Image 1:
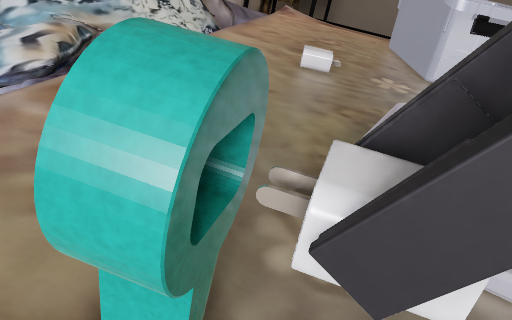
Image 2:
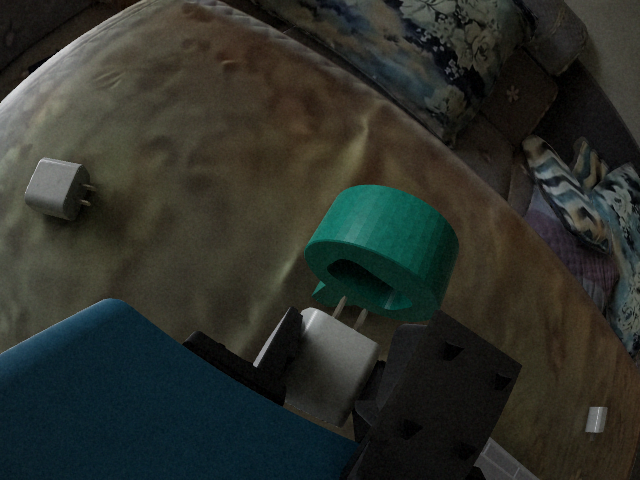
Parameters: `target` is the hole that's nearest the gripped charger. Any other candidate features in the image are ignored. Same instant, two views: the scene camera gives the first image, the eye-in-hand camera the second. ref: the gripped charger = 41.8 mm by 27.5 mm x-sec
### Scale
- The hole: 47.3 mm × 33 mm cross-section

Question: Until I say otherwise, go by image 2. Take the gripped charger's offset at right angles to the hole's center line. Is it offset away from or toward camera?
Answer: Toward
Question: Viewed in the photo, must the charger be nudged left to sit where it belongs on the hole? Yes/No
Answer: No
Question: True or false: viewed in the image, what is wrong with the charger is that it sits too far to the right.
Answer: False
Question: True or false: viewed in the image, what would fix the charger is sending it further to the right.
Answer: True
